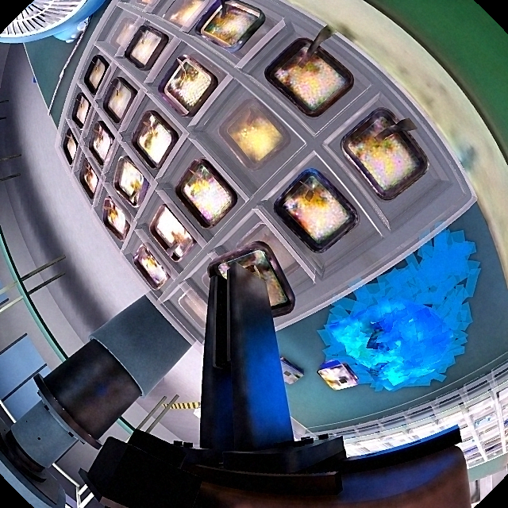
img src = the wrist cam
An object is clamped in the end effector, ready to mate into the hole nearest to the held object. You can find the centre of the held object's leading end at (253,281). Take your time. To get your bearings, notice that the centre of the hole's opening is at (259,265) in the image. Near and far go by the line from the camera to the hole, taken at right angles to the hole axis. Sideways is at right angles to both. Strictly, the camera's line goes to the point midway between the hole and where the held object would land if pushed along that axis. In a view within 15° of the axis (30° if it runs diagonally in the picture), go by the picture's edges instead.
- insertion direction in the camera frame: [0.40, -0.39, 0.83]

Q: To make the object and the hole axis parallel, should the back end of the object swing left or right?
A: left

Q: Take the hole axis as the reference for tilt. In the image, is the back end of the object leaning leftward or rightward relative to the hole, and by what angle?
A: Rightward, 8°

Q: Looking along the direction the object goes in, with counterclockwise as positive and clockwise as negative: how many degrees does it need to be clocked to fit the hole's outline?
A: 18°

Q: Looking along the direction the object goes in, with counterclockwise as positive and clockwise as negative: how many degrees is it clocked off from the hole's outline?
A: -18°
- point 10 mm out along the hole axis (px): (254,272)
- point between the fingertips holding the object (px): (238,281)

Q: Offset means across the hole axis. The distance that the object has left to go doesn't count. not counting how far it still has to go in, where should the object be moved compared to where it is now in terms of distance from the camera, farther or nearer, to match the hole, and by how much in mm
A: farther, 8.1 mm

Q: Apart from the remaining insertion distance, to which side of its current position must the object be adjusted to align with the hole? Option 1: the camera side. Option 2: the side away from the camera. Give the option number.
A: 2
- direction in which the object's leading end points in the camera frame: [0.24, -0.42, 0.87]
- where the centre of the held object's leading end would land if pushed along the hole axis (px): (269,261)
